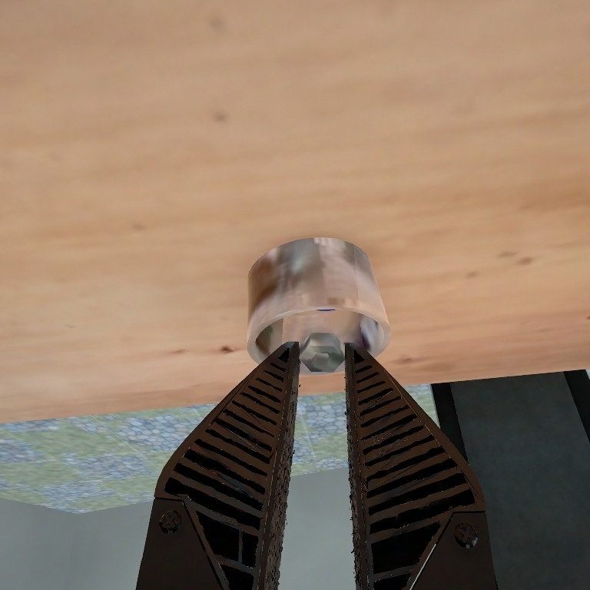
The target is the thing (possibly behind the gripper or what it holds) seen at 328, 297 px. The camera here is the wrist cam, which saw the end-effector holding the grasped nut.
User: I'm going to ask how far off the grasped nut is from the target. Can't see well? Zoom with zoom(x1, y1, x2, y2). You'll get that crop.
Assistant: zoom(270, 260, 400, 390)
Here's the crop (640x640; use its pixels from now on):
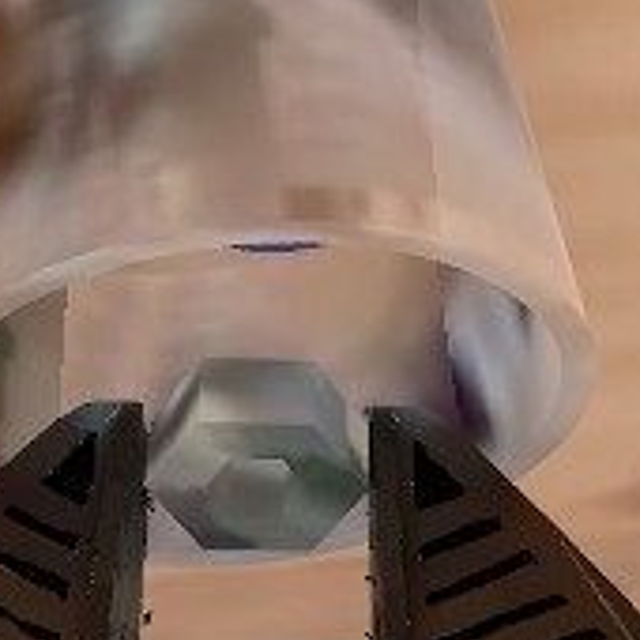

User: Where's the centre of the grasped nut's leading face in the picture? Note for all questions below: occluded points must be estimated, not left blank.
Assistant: (258, 424)

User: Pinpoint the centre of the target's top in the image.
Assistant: (288, 187)

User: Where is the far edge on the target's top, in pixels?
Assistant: (294, 253)

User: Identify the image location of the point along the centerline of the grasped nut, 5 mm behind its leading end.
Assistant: (256, 488)

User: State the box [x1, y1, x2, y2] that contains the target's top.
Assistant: [164, 115, 413, 254]

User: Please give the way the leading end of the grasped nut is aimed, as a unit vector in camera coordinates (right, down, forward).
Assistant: [0.07, -0.67, 0.74]

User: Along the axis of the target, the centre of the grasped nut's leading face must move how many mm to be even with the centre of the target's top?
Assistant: 17.2 mm

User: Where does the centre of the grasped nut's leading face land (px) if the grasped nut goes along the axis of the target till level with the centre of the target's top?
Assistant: (236, 184)

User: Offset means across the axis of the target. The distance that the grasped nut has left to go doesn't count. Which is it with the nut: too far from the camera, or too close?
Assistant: Too close to the camera, 0.9 mm.

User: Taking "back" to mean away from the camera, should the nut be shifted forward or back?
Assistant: back

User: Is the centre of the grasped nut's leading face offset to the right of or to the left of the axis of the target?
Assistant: left

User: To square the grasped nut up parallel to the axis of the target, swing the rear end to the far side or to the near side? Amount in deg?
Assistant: far side, 14°

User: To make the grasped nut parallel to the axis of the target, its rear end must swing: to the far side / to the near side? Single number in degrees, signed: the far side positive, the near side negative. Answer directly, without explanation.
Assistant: 14

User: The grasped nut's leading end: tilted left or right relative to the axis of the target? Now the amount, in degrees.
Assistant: right, 5°

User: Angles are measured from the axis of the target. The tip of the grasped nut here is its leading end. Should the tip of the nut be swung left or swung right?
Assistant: It should be swung left.
